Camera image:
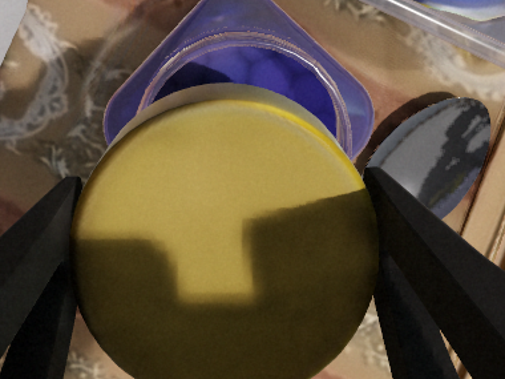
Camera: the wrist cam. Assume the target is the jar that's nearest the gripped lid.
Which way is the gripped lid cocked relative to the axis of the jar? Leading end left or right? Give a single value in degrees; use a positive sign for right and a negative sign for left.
0

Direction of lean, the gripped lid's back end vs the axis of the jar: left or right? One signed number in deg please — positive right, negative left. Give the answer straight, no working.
0

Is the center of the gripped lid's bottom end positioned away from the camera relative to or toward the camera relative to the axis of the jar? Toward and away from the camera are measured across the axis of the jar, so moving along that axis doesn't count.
Away

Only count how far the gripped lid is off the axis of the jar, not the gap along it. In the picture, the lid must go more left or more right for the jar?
More right

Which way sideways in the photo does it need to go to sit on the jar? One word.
right

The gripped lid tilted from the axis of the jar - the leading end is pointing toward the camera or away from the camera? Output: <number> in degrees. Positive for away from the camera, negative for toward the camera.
-1

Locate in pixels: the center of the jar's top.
(243, 148)

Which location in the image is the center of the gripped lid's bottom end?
(224, 217)

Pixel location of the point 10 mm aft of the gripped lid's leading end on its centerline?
(225, 241)

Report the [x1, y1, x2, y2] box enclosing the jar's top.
[133, 39, 352, 255]

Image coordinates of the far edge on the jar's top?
(250, 256)

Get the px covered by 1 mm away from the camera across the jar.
4.2

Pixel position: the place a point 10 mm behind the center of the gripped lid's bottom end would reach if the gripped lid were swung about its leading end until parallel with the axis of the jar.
(225, 240)

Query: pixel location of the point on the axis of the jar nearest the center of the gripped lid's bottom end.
(246, 168)

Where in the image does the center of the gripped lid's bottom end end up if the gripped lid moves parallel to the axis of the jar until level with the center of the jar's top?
(224, 191)
